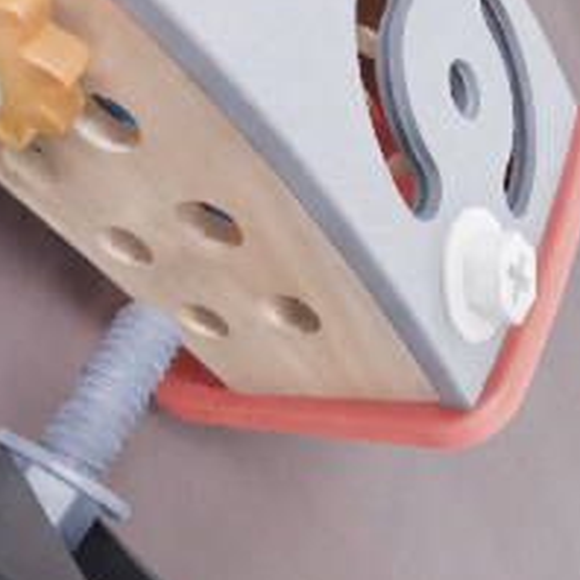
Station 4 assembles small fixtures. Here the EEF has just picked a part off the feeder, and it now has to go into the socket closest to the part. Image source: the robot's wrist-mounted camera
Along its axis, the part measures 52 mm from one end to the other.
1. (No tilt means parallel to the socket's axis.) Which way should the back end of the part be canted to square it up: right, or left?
It should be canted right.

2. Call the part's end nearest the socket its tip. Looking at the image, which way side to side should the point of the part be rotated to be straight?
Left

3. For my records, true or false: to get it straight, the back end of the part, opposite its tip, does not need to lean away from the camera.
True

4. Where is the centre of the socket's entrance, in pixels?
[208, 226]

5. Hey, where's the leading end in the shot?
[157, 320]

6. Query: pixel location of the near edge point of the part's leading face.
[162, 310]

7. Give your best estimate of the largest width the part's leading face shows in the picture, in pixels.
65 px

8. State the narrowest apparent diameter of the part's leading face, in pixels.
23 px

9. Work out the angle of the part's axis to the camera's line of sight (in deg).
70°

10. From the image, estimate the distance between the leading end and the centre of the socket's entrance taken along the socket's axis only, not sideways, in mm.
27.6 mm

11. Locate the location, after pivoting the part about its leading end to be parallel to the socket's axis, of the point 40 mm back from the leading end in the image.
[70, 479]

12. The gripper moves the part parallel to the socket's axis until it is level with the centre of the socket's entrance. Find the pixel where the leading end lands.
[206, 227]
